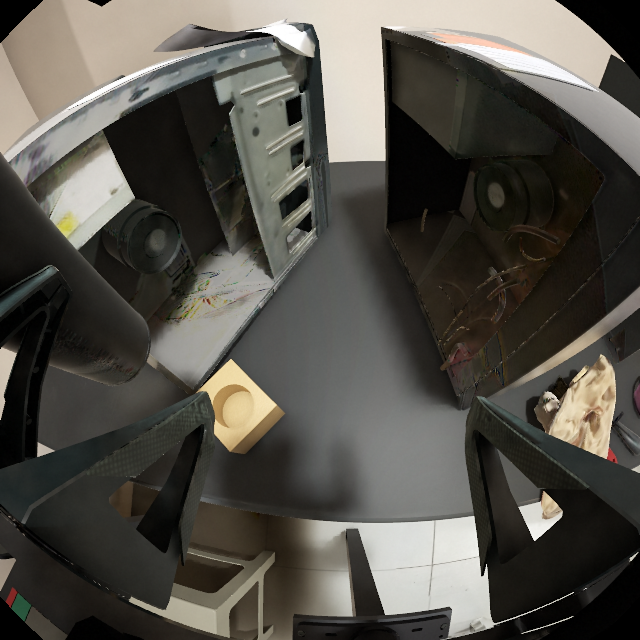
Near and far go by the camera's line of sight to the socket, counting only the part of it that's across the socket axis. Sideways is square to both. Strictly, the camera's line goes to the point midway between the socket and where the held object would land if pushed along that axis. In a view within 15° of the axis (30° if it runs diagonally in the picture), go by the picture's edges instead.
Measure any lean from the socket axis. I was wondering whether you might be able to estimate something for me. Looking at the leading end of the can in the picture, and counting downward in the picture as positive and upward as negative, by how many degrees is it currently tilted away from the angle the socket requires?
-2°

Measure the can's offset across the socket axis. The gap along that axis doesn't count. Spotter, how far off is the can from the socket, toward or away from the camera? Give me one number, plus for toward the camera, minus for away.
-12.4 mm

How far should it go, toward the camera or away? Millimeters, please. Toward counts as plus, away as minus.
+12.4 mm

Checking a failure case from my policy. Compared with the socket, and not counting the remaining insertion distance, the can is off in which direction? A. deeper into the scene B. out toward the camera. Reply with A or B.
A

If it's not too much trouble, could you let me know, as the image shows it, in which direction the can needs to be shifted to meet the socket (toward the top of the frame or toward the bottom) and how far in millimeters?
Toward the top of the frame, 11.2 mm

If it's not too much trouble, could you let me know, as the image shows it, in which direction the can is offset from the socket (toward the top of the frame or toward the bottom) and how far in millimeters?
Toward the bottom of the frame, 11.2 mm

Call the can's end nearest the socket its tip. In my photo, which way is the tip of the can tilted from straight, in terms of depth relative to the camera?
Away from the camera
